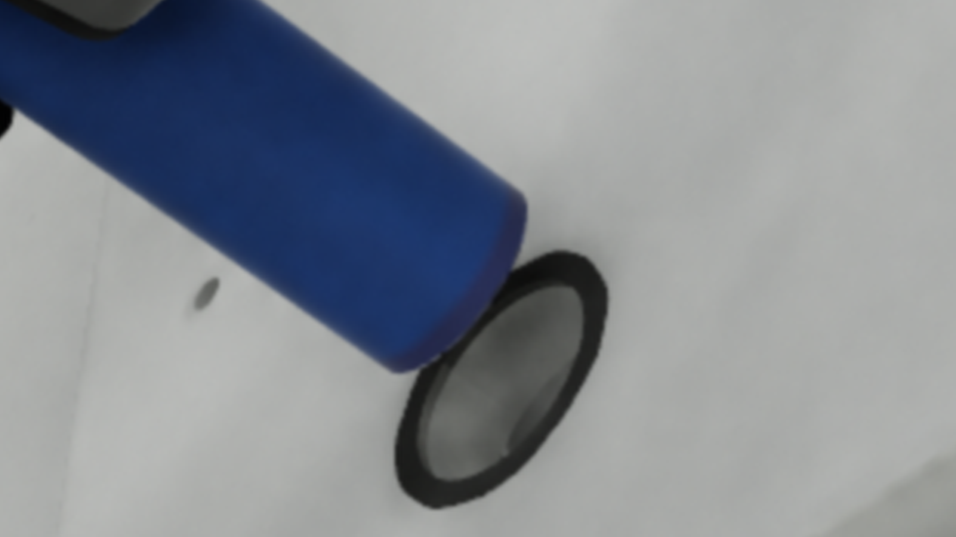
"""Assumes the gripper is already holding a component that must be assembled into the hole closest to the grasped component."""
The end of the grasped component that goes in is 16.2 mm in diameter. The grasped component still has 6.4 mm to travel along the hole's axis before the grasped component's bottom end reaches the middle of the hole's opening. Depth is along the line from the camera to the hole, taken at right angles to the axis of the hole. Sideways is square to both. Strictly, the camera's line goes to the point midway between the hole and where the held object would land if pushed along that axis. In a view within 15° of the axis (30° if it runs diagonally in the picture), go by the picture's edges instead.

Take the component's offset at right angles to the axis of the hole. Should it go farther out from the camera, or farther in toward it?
Farther in toward the camera, 1.8 mm.

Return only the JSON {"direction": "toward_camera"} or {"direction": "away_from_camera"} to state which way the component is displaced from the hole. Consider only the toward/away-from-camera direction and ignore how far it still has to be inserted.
{"direction": "away_from_camera"}

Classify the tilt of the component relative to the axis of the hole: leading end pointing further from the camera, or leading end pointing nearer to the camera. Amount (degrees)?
6.8 degrees nearer

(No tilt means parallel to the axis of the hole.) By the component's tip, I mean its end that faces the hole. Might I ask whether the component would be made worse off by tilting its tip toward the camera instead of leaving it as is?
Yes

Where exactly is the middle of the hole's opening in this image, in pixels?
(499, 379)

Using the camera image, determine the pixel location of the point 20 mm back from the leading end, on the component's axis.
(244, 128)

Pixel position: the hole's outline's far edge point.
(455, 345)

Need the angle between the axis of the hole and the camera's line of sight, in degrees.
61.0

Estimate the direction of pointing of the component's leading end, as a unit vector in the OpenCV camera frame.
[0.78, 0.52, 0.34]

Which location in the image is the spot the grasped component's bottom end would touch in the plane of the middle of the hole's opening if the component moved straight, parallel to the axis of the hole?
(520, 330)
